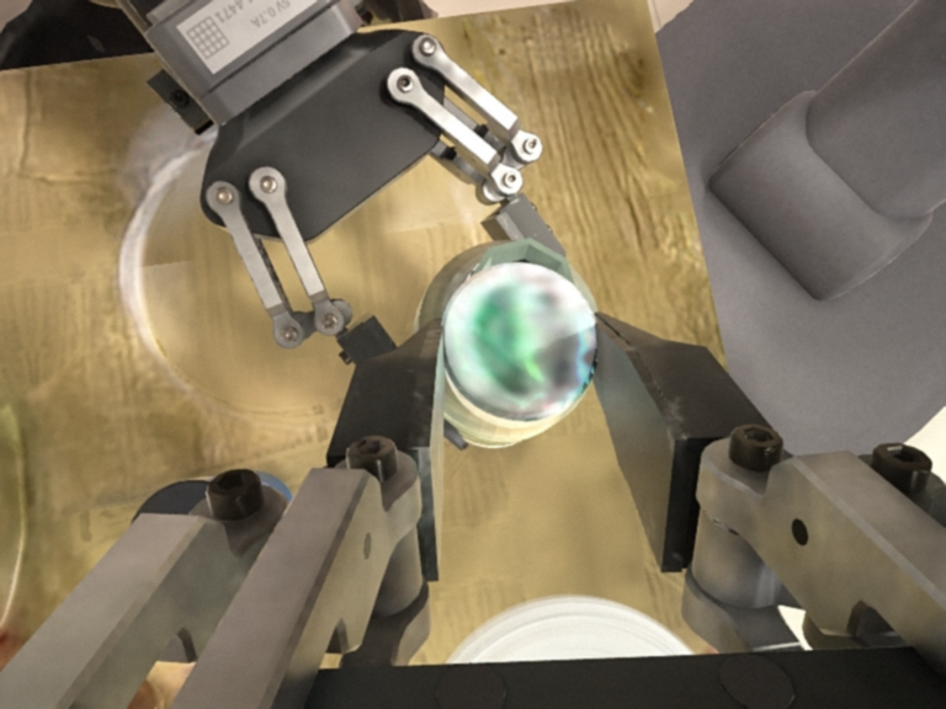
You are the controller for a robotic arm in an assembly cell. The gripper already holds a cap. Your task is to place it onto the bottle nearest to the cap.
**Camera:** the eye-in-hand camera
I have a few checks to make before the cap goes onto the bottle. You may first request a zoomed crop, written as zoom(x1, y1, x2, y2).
zoom(280, 130, 720, 570)
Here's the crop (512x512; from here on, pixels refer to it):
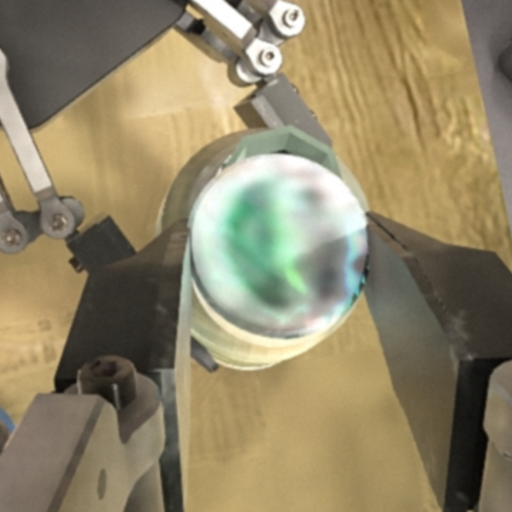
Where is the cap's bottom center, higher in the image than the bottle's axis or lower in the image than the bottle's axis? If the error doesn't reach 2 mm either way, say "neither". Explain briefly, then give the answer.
Bottom at [273, 261], bottle at [282, 187]
Gap along the axis ≈ 9.1 mm
Pushed straight on, it lands at [269, 268]
Its miss has a component of 81.7 px down in the image
Scale that way ≈ 5.13 px/mm
Offset = 81.7 / 5.13 = 15.9 mm
Answer: Lower
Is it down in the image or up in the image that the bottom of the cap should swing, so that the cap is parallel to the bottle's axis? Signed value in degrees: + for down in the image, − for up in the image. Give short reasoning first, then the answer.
Bottom at [273, 261]
10 mm back along its center line: [277, 249]
If it were straight, that would be at [279, 252]
The difference has a component of 3.2 px up in the image
At about 5.97 px/mm, that's 3.2 / 5.97 = 0.5 mm
Its back end leans asin(0.5 / 10) = 3° that way, so its bottom points down in the image
Answer: -3
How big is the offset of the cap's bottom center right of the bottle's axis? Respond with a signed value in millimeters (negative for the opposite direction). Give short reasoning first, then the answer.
Bottom at [273, 261], bottle at [282, 187]
Gap along the axis ≈ 9.1 mm
Pushed straight on, it lands at [269, 268]
Its miss has a component of 14.1 px left
Scale that way ≈ 5.2 px/mm
Offset = 14.1 / 5.2 = 2.7 mm
Answer: -2.7
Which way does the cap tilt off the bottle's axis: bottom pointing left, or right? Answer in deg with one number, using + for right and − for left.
+1
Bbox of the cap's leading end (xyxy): [189, 179, 357, 347]
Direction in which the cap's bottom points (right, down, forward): [0.00, 0.21, 0.98]
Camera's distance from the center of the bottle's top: 15.0 cm
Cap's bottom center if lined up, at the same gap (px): [287, 174]
